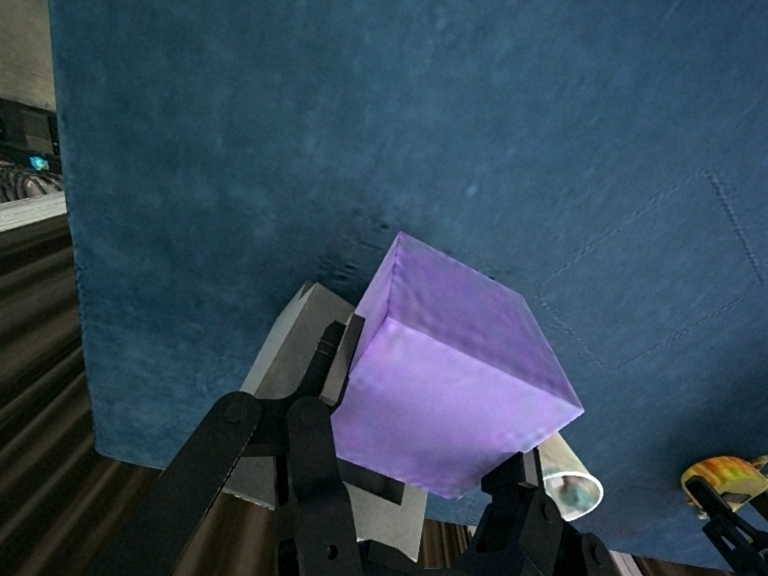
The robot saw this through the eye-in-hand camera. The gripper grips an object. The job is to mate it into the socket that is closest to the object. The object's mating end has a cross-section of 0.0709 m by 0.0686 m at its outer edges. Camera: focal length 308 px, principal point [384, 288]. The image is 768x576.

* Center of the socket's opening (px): [366, 411]
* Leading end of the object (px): [389, 405]
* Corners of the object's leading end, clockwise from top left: [341, 334], [445, 380], [455, 503], [303, 444]
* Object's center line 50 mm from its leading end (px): [443, 341]
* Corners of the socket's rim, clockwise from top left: [335, 328], [424, 383], [400, 506], [279, 453]
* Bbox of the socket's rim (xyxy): [279, 328, 424, 506]
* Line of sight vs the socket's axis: 32.8°
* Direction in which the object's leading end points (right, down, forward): [-0.45, 0.74, 0.50]
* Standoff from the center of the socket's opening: 23.7 mm
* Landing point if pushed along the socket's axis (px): [365, 411]
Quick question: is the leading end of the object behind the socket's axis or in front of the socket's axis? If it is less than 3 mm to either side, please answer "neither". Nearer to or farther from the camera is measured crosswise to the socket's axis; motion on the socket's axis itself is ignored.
neither
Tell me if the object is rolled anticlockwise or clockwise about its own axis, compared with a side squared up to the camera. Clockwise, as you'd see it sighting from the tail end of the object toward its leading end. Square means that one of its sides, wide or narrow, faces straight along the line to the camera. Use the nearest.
Anticlockwise
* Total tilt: 24.0°
